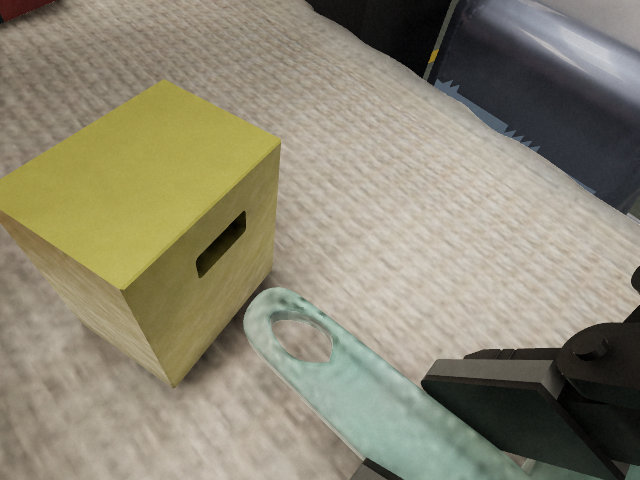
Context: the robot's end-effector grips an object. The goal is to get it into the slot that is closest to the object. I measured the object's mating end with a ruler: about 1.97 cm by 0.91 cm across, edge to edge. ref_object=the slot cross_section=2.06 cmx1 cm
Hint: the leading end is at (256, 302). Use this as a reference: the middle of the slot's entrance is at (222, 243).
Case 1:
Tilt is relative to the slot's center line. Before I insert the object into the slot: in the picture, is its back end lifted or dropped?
Dropped
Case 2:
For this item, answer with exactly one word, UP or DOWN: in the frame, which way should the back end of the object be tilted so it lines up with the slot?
UP
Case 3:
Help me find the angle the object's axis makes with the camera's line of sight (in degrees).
68.8°
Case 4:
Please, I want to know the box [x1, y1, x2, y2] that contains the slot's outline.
[194, 208, 246, 280]
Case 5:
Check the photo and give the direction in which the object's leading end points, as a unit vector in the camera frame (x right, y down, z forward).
[-0.75, -0.56, 0.34]
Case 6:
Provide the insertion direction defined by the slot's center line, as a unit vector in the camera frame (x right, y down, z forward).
[-0.85, -0.48, 0.21]
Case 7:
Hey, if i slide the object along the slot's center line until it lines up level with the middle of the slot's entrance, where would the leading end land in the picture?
(217, 278)
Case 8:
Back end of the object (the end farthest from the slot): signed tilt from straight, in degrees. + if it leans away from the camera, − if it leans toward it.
-6.7°
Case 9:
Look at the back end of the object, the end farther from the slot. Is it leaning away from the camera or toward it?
Toward it
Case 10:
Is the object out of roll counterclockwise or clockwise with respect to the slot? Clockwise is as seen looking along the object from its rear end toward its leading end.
counterclockwise
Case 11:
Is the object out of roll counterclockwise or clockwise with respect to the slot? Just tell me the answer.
counterclockwise
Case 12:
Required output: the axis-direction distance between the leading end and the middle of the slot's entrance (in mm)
13.7 mm
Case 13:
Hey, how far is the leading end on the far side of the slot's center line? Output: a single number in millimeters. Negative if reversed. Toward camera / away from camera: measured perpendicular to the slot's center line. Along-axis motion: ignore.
10.6
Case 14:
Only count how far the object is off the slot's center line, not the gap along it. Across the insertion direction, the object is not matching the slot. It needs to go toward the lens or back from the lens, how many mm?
Toward the lens, 10.6 mm.
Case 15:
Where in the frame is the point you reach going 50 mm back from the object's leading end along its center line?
(400, 429)
